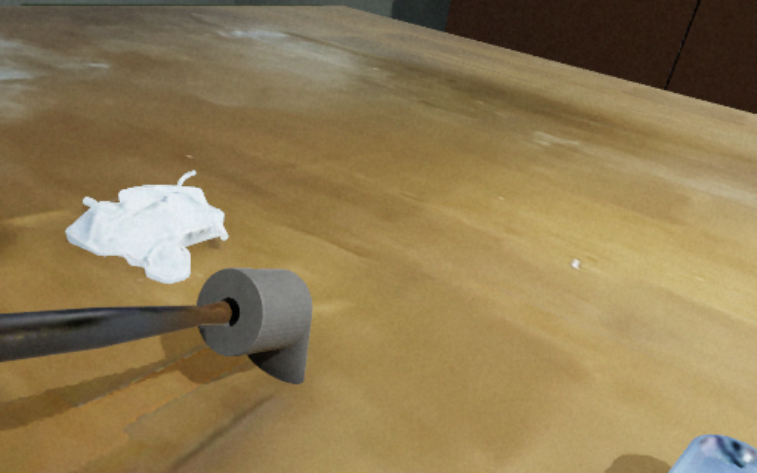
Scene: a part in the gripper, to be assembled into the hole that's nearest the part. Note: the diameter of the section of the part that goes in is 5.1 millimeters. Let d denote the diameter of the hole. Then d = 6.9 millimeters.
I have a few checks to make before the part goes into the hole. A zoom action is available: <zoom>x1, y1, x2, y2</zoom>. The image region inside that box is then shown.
<zoom>30, 150, 290, 410</zoom>
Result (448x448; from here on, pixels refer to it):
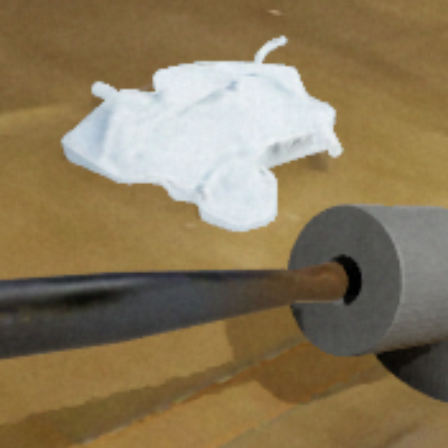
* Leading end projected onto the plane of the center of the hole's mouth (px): (369, 278)
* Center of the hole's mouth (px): (342, 280)
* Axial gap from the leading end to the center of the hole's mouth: 7.1 mm

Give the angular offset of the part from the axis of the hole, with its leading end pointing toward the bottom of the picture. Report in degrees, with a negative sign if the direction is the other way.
-1

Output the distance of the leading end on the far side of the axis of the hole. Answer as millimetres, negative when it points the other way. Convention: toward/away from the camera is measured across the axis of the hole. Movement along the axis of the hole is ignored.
-4.8

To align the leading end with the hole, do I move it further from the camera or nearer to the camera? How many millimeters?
4.8 mm further

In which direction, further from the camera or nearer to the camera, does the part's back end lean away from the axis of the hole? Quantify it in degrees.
1 degree further
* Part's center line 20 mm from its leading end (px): (204, 295)
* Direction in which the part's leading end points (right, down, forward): [0.47, 0.04, 0.88]
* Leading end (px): (332, 281)
